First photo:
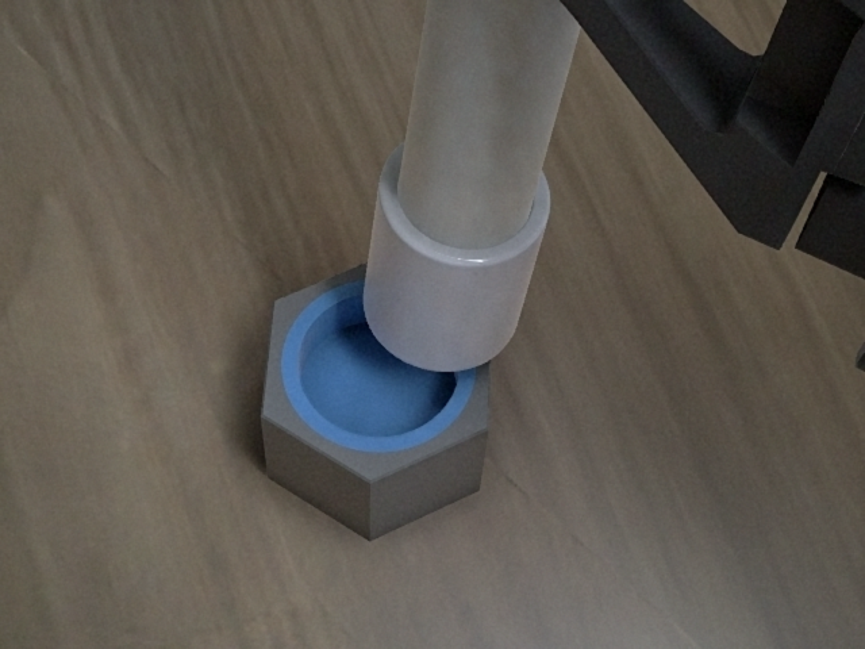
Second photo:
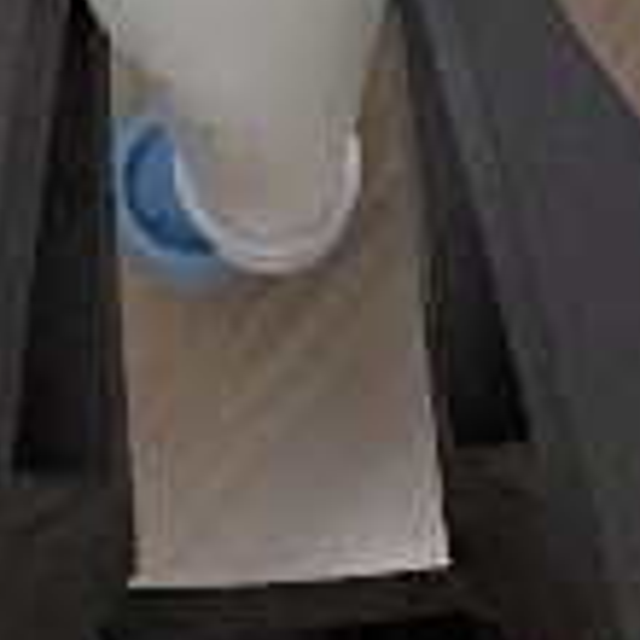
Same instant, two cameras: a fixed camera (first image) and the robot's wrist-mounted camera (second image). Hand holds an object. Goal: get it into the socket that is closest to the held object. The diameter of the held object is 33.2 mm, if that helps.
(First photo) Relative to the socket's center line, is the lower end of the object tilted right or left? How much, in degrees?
left, 4°
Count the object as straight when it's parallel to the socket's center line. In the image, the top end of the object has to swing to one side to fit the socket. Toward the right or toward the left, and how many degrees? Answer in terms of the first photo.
Toward the left, 4°
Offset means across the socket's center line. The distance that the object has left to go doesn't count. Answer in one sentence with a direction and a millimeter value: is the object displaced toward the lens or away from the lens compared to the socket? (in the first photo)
It is displaced 12 mm away from the lens.
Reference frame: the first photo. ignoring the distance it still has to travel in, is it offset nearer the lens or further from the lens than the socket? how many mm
further from the lens, 12 mm
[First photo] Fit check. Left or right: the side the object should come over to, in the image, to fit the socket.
Left
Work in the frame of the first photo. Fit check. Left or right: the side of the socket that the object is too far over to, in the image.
Right
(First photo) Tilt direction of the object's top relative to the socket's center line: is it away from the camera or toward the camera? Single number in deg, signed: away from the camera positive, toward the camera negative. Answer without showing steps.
3
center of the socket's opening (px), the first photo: (378,363)
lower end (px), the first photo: (440,306)
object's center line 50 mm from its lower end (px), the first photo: (470,167)
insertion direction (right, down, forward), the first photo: [-0.04, 0.48, 0.88]
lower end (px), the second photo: (271,197)
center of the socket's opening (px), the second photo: (197,178)
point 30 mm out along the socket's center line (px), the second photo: (172,147)
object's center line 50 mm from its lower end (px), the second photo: (266,155)
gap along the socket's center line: 4 mm
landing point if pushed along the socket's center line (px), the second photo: (273,200)
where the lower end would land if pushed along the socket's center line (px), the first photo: (440,314)
